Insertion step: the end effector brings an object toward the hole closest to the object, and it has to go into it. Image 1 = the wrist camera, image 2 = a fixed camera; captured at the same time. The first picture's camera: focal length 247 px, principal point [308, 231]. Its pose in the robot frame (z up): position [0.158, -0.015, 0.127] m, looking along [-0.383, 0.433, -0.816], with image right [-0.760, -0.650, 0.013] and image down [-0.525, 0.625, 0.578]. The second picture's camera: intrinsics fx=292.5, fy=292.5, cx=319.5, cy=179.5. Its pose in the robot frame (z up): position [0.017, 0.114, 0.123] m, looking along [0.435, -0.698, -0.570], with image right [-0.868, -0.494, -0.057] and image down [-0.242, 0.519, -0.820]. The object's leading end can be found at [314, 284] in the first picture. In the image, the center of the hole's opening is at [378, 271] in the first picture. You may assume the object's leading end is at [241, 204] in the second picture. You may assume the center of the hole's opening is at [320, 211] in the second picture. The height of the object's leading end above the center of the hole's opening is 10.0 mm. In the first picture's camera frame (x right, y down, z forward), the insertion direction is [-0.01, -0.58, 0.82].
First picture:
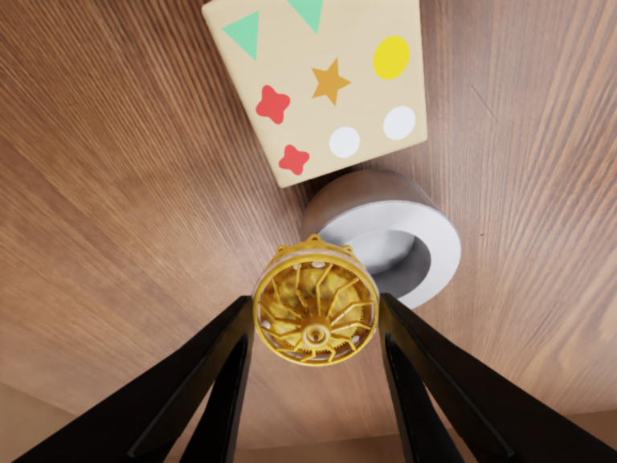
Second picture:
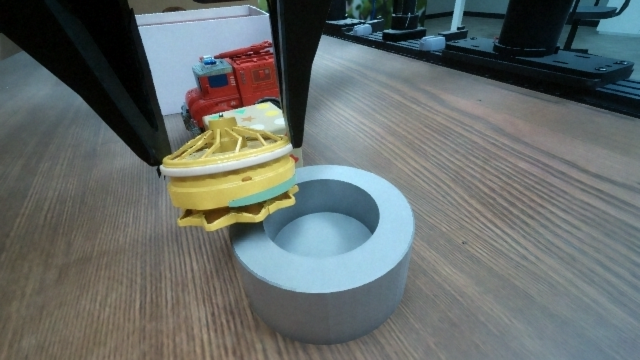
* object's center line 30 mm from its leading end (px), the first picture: [315, 324]
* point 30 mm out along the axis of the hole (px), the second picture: [316, 154]
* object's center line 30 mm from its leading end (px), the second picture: [225, 133]
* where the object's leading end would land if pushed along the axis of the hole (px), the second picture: [246, 222]
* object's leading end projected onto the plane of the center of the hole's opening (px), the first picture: [314, 269]

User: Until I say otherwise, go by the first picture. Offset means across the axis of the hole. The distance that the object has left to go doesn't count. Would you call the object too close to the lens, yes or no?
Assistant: Yes

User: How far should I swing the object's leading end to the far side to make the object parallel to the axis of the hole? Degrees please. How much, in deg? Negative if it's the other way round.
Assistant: -19

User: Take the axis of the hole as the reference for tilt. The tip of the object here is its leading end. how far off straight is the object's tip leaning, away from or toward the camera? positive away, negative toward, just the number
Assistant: +19°

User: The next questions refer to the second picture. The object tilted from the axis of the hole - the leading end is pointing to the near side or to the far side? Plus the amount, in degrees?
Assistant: near side, 19°

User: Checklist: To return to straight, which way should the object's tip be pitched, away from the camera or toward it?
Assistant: The tip should be pitched 19° away from the camera.
